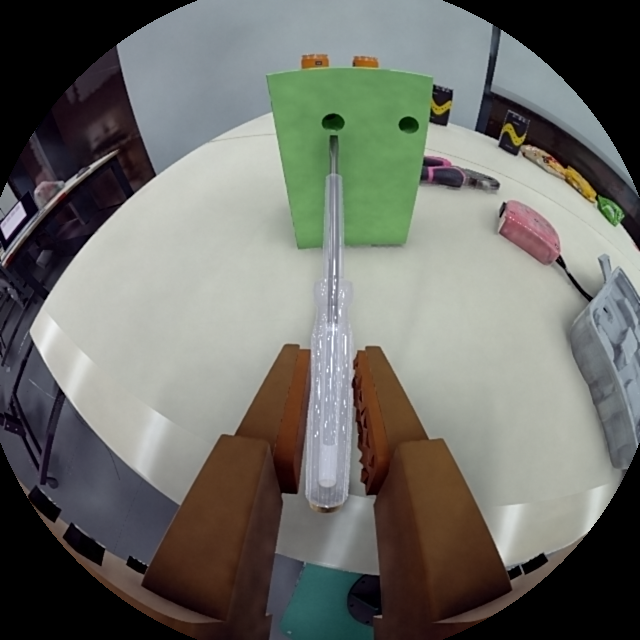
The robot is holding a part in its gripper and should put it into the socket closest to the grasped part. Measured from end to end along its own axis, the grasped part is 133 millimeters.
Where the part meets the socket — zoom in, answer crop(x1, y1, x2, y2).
crop(280, 90, 400, 210)
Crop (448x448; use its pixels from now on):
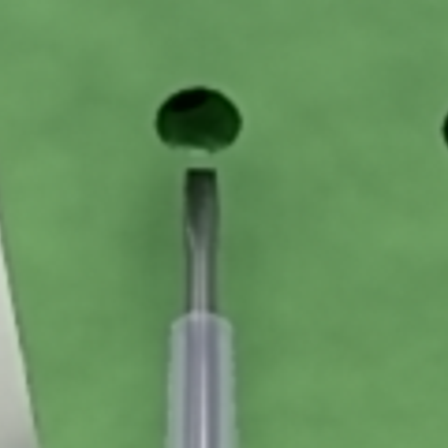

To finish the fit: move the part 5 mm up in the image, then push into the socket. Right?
Not yet. Tilt the part's tail end 4° right and 27° up in the image, pivoting on its leading end. Then make that move, and push it straight in.
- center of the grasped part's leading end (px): (200, 169)
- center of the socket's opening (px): (198, 123)
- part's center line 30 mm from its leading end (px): (201, 389)
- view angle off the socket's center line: 12°
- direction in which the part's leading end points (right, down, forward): [0.02, -1.00, 0.07]
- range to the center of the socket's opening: 10.1 cm

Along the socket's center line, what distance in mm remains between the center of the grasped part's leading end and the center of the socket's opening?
Unclear when looking along the axis: roughly 0 to 9 mm. A side view would help.
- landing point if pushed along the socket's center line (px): (199, 165)
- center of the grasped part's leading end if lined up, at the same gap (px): (199, 125)
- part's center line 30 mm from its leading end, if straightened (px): (236, 259)
